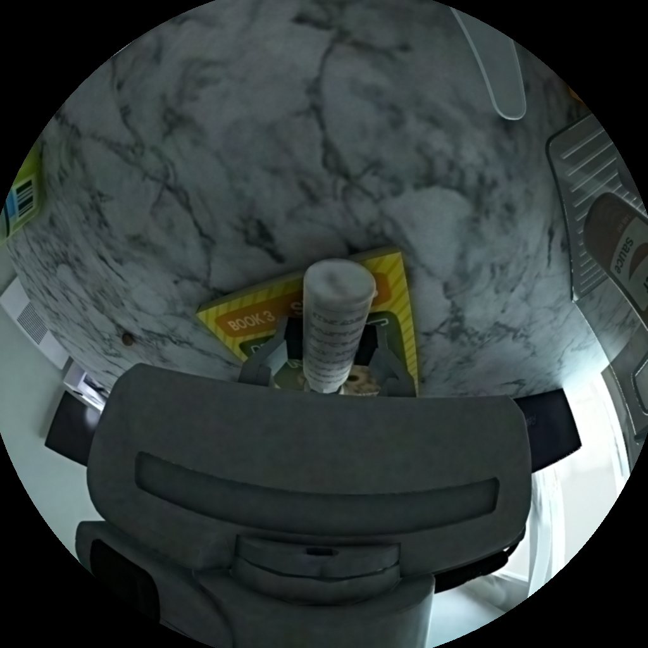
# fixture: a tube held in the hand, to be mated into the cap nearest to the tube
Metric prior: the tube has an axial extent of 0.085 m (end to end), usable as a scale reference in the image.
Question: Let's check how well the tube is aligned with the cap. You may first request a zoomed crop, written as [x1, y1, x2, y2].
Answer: [200, 280, 370, 450]
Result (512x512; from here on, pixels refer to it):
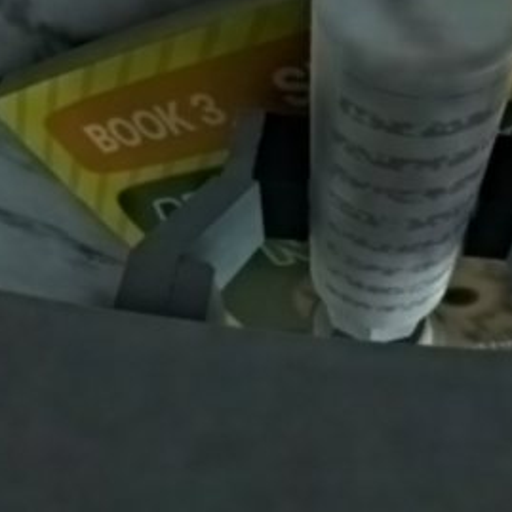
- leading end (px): (375, 296)
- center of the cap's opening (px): (364, 319)
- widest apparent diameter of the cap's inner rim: 107 px
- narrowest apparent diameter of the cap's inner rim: 90 px
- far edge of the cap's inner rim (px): (349, 278)
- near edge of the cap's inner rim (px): (381, 363)
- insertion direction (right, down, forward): [0.18, 0.69, 0.70]
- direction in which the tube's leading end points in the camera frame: [-0.07, 0.64, 0.76]
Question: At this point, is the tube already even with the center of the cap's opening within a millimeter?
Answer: no
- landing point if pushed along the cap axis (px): (383, 318)
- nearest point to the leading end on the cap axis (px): (356, 297)
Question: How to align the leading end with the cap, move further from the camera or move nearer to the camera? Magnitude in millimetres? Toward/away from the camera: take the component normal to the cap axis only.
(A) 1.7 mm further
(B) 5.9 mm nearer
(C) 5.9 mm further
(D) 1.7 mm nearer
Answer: A
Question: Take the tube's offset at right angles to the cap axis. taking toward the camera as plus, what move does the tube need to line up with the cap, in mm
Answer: -1.7 mm
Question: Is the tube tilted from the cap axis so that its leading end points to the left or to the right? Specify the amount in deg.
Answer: 13° left
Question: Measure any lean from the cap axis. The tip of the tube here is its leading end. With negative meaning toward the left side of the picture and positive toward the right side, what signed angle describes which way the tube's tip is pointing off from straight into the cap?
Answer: -13°
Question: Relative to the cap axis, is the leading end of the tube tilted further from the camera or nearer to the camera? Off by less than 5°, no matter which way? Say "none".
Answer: further
